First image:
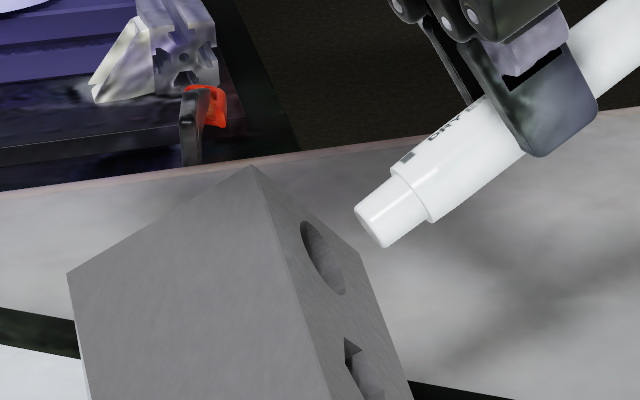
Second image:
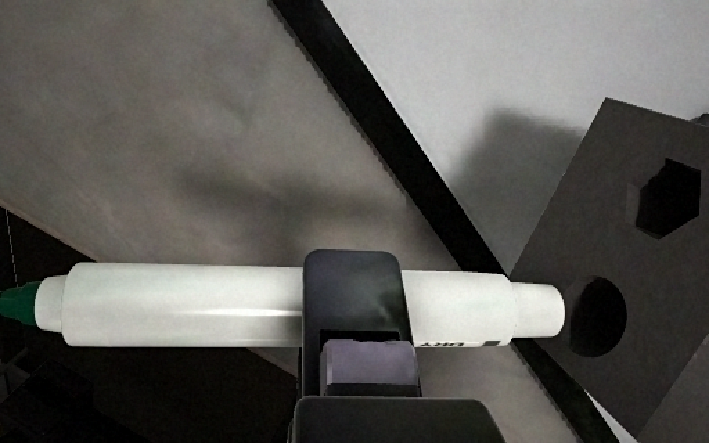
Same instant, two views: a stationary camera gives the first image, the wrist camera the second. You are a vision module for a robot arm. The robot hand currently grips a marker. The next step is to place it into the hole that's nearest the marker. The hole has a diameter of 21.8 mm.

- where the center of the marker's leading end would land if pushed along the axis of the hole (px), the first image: (321, 255)
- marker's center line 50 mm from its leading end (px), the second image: (360, 308)
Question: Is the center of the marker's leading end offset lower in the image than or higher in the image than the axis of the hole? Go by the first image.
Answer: higher
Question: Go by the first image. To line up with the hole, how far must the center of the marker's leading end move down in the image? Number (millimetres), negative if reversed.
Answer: 1
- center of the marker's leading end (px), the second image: (552, 310)
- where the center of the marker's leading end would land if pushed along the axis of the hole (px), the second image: (589, 319)
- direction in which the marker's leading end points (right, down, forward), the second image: [0.99, 0.04, 0.16]
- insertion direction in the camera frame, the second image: [0.87, 0.24, 0.43]
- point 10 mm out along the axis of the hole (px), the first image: (356, 239)
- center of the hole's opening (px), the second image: (589, 316)
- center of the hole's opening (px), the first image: (323, 257)
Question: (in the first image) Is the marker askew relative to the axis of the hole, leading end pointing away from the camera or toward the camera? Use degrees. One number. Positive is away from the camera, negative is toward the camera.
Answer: -19.1
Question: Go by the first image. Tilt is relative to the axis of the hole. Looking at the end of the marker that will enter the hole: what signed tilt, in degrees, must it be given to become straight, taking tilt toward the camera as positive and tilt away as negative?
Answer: -19.1°
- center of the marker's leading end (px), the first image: (367, 229)
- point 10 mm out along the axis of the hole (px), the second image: (563, 309)
